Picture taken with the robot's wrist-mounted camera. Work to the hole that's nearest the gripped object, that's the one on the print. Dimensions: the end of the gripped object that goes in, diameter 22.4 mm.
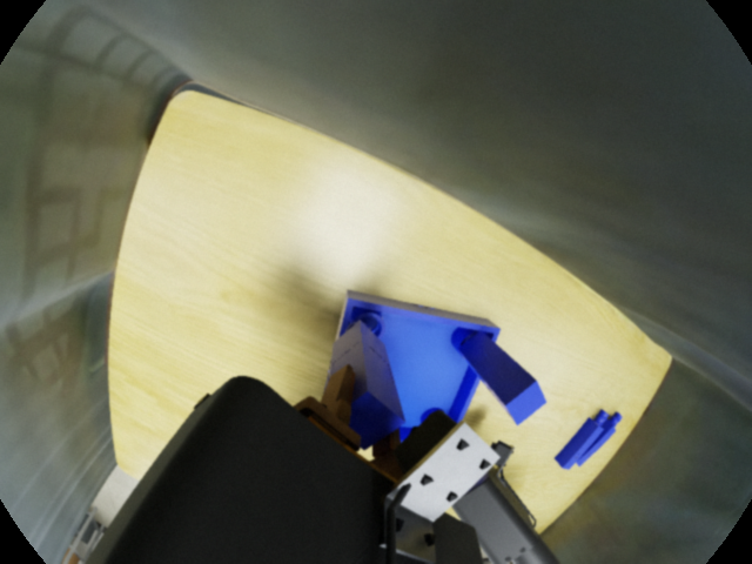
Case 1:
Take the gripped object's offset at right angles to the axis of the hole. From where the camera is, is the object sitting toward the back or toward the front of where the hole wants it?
front
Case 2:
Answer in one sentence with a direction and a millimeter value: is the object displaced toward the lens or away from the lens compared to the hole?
It is displaced 2.7 mm toward the lens.
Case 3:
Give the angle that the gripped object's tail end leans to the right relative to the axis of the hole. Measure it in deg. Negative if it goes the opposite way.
-2.0
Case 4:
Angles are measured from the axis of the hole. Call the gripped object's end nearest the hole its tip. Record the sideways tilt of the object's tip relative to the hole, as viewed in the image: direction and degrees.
Right, 2.0°
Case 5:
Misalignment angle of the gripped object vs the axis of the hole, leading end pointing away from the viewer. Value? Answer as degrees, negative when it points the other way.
0.4
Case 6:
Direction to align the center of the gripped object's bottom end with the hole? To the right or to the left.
Right
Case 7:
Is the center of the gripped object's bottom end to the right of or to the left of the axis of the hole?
Left
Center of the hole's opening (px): (368, 328)
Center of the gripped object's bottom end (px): (358, 331)
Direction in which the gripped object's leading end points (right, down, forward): [-0.09, -0.23, 0.97]
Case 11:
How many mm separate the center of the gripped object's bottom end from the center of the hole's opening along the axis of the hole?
Unclear at this size: probably 1 to 29 mm. A closer look would help.
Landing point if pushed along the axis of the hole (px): (357, 328)
